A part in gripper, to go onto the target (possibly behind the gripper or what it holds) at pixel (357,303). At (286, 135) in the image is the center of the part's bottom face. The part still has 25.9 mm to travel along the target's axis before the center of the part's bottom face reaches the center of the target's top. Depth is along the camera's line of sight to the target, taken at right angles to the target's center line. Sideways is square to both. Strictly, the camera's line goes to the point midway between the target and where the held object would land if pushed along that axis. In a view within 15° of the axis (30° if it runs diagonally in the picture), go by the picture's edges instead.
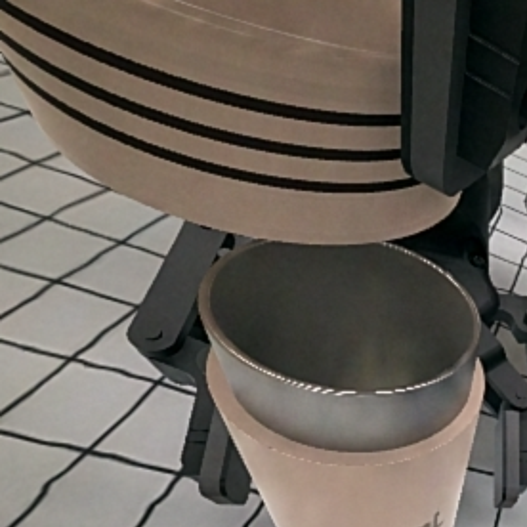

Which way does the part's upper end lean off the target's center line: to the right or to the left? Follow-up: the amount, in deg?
left, 1.4°
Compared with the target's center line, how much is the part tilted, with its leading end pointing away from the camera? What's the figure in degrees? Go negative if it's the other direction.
2.2
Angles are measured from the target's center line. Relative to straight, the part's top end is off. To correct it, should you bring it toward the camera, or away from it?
away
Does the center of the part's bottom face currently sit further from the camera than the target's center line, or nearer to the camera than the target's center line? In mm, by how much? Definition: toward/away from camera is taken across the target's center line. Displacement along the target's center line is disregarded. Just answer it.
further, 15 mm
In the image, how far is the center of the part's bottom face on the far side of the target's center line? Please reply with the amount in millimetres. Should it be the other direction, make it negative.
15
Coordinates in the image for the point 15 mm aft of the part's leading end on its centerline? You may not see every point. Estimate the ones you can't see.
(265, 34)
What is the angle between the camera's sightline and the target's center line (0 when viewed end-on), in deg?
50.9°
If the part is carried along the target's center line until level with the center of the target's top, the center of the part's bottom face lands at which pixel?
(307, 258)
